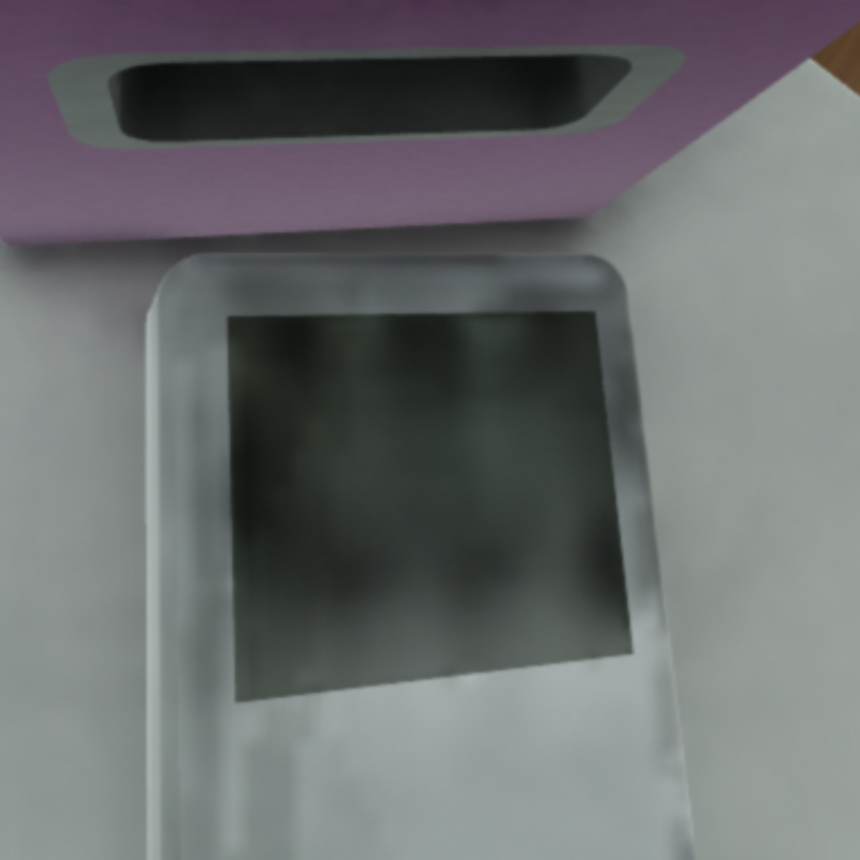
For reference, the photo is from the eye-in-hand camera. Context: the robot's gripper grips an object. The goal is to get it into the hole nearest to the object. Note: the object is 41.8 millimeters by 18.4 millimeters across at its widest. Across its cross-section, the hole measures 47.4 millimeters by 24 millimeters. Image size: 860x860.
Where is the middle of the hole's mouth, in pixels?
(371, 100)
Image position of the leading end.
(387, 268)
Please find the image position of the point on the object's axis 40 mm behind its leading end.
(416, 747)
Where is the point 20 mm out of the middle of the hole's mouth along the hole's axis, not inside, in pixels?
(387, 308)
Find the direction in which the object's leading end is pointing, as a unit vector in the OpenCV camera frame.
[-0.08, -0.95, 0.29]
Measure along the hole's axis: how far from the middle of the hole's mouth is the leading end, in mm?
16.6 mm
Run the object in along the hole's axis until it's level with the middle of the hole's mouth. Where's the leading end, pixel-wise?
(374, 94)
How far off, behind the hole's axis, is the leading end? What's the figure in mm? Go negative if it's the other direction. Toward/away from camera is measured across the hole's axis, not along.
-1.9
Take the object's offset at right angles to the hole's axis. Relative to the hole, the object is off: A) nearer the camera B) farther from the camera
A
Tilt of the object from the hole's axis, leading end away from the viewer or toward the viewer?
away
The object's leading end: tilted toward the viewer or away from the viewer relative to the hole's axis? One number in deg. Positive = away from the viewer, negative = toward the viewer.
4
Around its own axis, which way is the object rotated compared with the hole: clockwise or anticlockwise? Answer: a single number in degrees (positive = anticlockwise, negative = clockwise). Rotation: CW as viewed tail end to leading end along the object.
-8
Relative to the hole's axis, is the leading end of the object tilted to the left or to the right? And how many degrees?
right, 1°
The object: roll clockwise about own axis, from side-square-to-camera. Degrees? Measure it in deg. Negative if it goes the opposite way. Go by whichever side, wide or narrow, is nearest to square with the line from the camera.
16
